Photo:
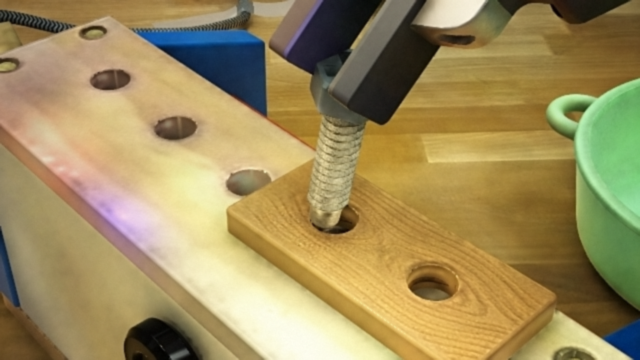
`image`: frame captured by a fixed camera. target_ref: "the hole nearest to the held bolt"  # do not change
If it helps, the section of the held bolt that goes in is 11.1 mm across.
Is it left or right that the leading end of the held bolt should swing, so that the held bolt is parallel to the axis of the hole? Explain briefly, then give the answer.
Leading end at (323, 218)
30 mm back along its center line: (340, 135)
If it were straight, that would be at (325, 130)
The difference has a component of 15.2 px right
At about 3.86 px/mm, that's 15.2 / 3.86 = 3.9 mm
Its tail end leans asin(3.9 / 30) = 7° that way, so its leading end points left
=> right

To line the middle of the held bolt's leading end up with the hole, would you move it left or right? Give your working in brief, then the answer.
Leading end at (323, 218), hole at (334, 217)
Gap along the axis ≈ 3.3 mm
Pushed straight in, it lands at (323, 227)
Its miss has a component of 10.6 px left
Scale that way ≈ 3.54 px/mm
Offset = 10.6 / 3.54 = 3.0 mm
=> right

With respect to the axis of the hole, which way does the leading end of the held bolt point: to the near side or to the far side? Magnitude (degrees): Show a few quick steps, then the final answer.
If it were straight, the held bolt would be seen about 50° from end-on
It's seen about 47° from end-on
Its tail end leans 50 - 47 = 3° to the near side, so its leading end points to the far side
=> 3° to the far side

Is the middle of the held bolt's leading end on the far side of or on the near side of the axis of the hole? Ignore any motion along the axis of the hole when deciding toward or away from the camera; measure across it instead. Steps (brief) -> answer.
Leading end at (323, 218), hole at (334, 217)
Gap along the axis ≈ 3.3 mm
Pushed straight in, it lands at (323, 227)
Its miss has a component of 10.1 px to the near side
Scale that way ≈ 2.29 px/mm
Offset = 10.1 / 2.29 = 4.4 mm
=> near side

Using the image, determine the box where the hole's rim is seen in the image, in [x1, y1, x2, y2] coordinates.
[310, 203, 358, 233]

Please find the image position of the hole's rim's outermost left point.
(310, 217)

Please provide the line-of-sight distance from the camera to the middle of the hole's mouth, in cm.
27.4 cm

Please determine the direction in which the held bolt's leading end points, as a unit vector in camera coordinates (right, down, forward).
[-0.14, 0.74, 0.66]

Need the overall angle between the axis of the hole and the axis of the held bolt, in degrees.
8
